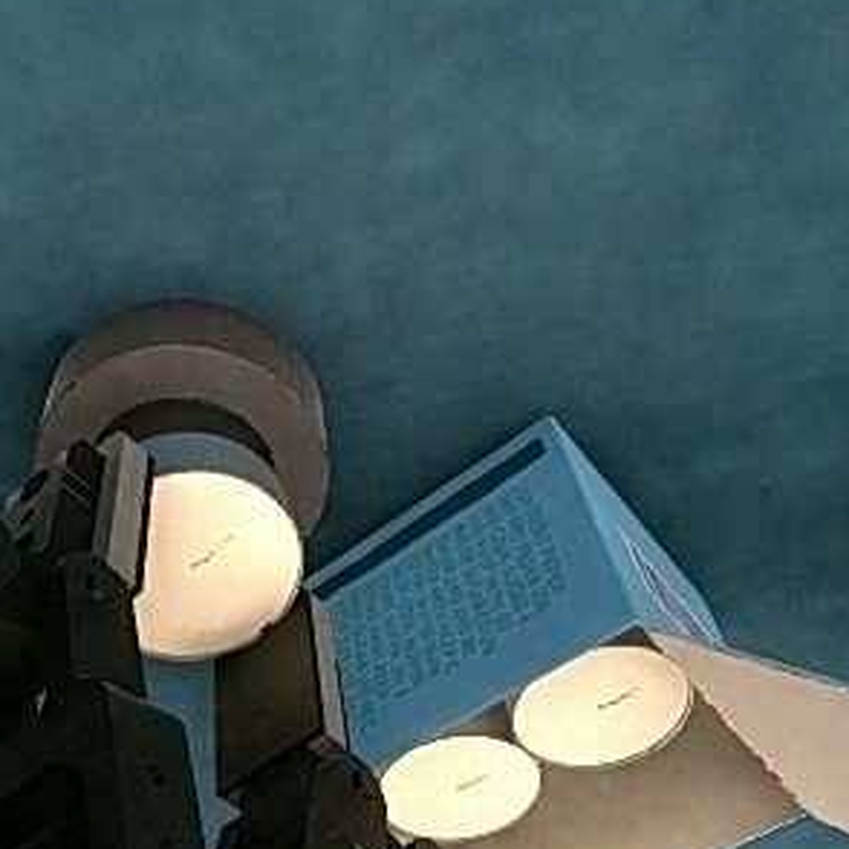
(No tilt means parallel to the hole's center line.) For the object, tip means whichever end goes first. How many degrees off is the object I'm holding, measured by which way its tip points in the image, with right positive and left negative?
-7°
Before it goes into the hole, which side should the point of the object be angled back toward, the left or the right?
It should be angled back toward the right.
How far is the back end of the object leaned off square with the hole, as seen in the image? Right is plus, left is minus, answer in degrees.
7°
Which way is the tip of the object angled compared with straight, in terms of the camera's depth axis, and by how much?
Away from the camera, 8°
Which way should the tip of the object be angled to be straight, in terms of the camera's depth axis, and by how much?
Toward the camera, 8°
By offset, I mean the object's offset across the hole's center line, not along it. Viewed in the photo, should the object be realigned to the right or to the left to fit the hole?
Left
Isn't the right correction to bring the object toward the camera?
No
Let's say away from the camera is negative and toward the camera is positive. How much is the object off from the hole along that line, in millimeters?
+11.4 mm
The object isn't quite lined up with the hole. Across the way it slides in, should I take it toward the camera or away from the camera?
away
